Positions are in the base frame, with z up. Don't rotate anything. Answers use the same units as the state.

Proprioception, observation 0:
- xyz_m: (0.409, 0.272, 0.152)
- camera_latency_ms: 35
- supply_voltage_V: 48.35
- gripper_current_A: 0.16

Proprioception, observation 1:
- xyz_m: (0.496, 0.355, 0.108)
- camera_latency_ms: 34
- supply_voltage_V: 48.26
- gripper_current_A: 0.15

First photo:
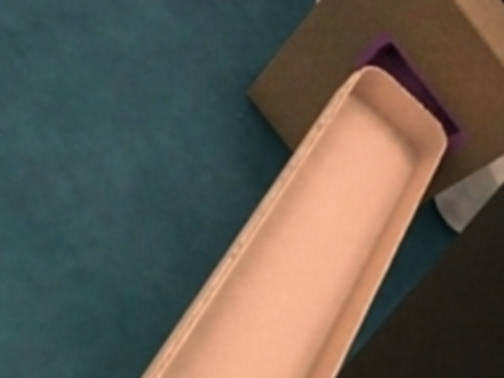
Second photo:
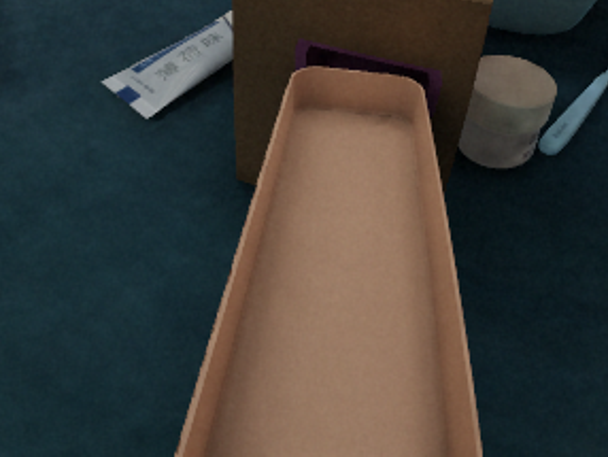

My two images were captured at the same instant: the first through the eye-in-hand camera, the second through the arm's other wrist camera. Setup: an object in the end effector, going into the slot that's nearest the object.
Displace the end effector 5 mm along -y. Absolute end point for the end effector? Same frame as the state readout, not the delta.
(0.496, 0.350, 0.108)
